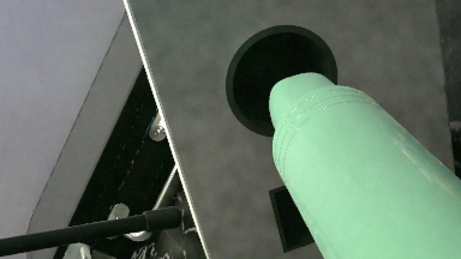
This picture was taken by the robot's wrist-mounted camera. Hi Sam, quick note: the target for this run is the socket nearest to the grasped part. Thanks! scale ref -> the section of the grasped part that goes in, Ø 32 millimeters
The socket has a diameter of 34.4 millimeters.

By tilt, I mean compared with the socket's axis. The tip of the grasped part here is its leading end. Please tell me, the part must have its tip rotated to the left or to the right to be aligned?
To the left.

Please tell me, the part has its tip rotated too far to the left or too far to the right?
Too far to the right.

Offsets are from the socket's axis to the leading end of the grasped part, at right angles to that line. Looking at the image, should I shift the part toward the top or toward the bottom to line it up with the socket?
Shift it toward the bottom of the image.

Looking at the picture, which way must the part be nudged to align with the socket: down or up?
Down

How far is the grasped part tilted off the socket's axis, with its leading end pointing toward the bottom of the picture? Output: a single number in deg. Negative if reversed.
-1
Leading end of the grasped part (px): (295, 96)
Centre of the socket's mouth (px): (282, 82)
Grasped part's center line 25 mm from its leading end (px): (318, 126)
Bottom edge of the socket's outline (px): (283, 130)
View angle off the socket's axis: 24°
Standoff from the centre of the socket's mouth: 18 mm
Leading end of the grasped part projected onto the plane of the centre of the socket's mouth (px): (279, 79)
